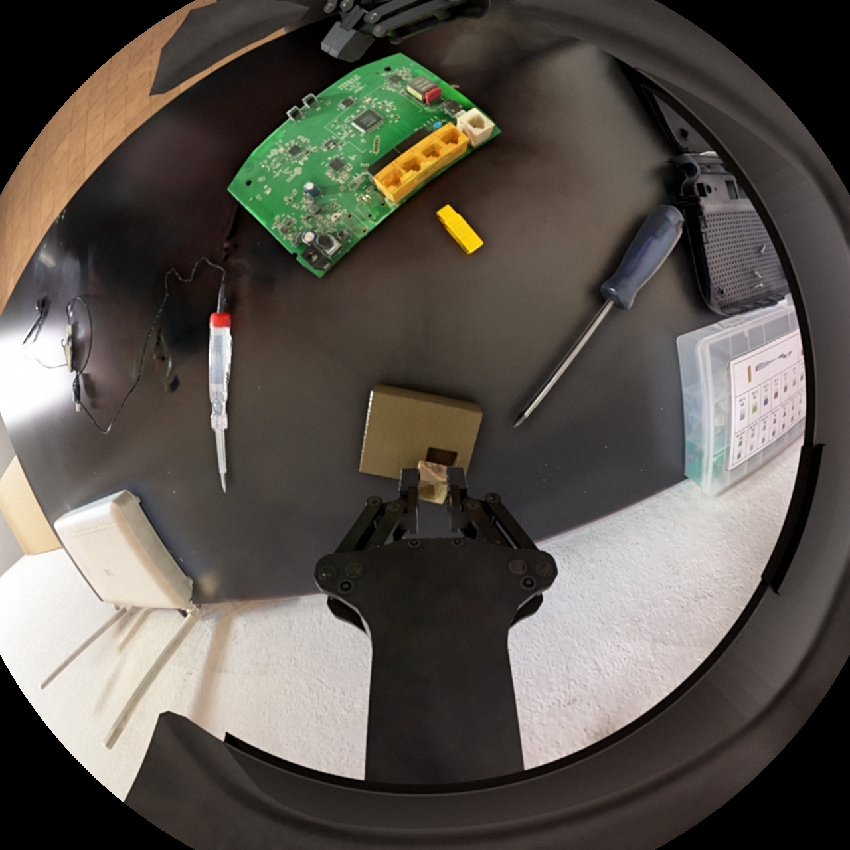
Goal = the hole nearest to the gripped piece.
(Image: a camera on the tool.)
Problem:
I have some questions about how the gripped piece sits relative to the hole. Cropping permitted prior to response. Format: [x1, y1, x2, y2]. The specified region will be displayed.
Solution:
[380, 400, 480, 500]
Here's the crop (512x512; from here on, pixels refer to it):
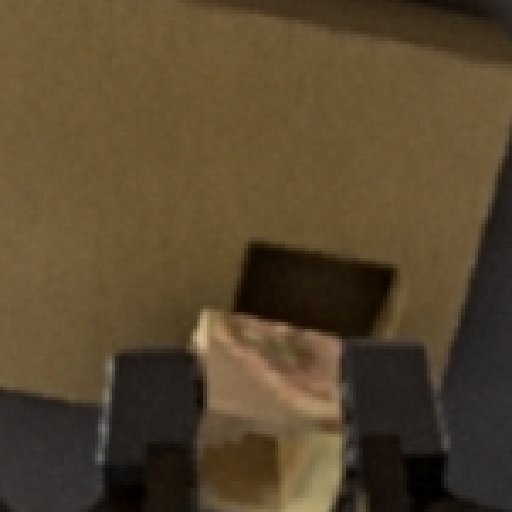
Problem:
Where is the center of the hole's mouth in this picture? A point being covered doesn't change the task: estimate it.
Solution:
(316, 314)
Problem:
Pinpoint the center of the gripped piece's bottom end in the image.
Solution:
(261, 371)
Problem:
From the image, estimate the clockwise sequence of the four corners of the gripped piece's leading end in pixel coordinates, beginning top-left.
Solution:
(205, 308), (353, 342), (313, 431), (170, 400)
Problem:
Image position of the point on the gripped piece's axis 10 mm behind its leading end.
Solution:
(264, 434)
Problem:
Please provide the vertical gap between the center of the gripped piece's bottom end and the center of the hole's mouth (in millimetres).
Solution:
13.1
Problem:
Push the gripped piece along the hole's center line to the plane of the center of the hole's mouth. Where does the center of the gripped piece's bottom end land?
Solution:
(258, 320)
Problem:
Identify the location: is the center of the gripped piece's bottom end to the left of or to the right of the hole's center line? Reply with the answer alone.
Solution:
Left
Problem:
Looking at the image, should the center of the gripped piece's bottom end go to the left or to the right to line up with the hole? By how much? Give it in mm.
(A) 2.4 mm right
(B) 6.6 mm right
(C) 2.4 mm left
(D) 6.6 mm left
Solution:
B
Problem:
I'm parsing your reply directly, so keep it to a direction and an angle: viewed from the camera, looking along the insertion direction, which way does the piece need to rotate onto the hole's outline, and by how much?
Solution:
counterclockwise 5.4°
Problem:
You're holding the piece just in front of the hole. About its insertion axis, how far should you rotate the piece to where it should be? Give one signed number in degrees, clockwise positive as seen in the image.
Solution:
-5.4°
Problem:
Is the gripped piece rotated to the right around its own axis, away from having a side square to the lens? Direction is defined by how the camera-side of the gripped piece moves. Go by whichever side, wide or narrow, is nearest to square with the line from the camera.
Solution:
Yes
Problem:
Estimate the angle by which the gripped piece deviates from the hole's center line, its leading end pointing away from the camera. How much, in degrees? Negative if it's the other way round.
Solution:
-13.0
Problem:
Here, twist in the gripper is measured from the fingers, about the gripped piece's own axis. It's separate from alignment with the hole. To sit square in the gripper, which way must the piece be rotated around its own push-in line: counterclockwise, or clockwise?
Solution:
It must be rotated counterclockwise, by 18.5 degrees.
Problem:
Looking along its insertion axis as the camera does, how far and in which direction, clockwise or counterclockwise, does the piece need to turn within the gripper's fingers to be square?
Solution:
It needs to turn 18.5° counterclockwise in the fingers.
